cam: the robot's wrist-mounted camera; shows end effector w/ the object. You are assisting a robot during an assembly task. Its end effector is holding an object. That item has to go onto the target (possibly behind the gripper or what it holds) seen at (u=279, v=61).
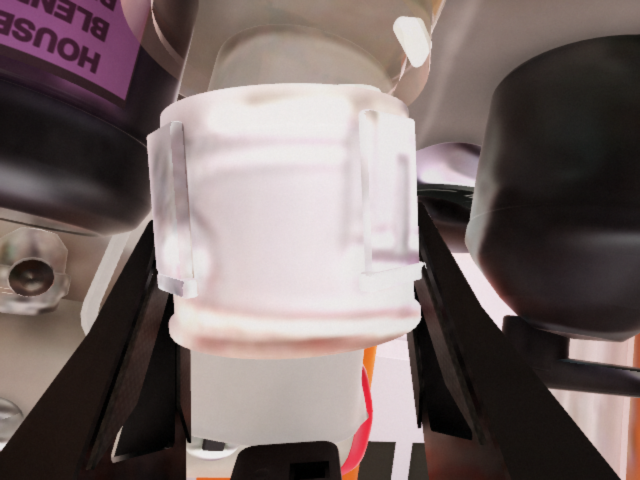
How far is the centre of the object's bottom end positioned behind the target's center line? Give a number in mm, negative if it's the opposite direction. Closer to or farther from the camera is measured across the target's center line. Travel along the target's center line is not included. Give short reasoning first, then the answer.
Leading end at (286, 120), target at (279, 61)
Gap along the axis ≈ 10.1 mm
Pushed straight on, it lands at (293, 85)
Its miss has a component of 19.4 px away from the viewer
Scale that way ≈ 2.08 px/mm
Offset = 19.4 / 2.08 = 9.3 mm
=> +9.3

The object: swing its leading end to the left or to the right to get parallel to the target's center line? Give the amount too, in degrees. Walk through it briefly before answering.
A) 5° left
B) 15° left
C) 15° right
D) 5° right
Leading end at (286, 120)
50 mm back along its center line: (296, 306)
If it were straight, that would be at (249, 308)
The difference has a component of 48.7 px to the right
At about 3.86 px/mm, that's 48.7 / 3.86 = 12.6 mm
Its back end leans asin(12.6 / 50) = 15° that way, so its leading end points to the left
=> C

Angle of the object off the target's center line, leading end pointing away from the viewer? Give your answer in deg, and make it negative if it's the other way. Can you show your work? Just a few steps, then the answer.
If it were straight, the object would be seen about 66° from end-on
It's seen about 77° from end-on
Its back end leans 77 - 66 = 11° away from the viewer, so its leading end points toward the viewer
=> -11
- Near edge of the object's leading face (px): (306, 82)
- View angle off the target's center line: 59°
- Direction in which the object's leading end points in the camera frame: [-0.05, -1.00, -0.07]
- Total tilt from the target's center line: 18°
